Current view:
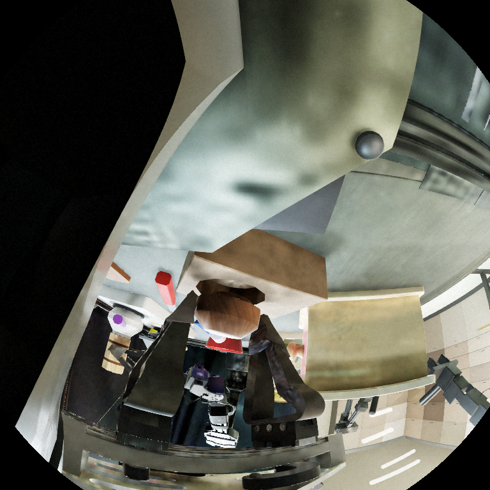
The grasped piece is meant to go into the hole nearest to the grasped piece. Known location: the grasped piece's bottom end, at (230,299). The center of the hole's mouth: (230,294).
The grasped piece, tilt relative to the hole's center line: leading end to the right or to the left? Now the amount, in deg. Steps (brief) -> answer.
Leading end at (230,299)
20 mm back along its center line: (223,327)
If it were straight, that would be at (225,327)
The difference has a component of 2.1 px to the left
At about 1.54 px/mm, that's 2.1 / 1.54 = 1.4 mm
Its back end leans asin(1.4 / 20) = 4° that way, so its leading end points to the right
Answer: Right, 4 degrees
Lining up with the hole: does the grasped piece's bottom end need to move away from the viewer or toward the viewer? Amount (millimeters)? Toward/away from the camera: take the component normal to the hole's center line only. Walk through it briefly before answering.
Leading end at (230,299), hole at (230,294)
Gap along the axis ≈ 3.8 mm
Pushed straight in, it lands at (231,294)
Its miss has a component of 0.2 px toward the viewer
Scale that way ≈ 0.48 px/mm
Offset = 0.2 / 0.48 = 0.4 mm
Answer: Away, 0.4 mm
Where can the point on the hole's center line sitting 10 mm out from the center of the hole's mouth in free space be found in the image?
(228,307)
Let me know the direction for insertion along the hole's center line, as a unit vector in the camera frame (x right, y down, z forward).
[0.13, -0.82, 0.56]
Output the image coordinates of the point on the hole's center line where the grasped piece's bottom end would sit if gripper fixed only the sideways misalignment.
(229,299)
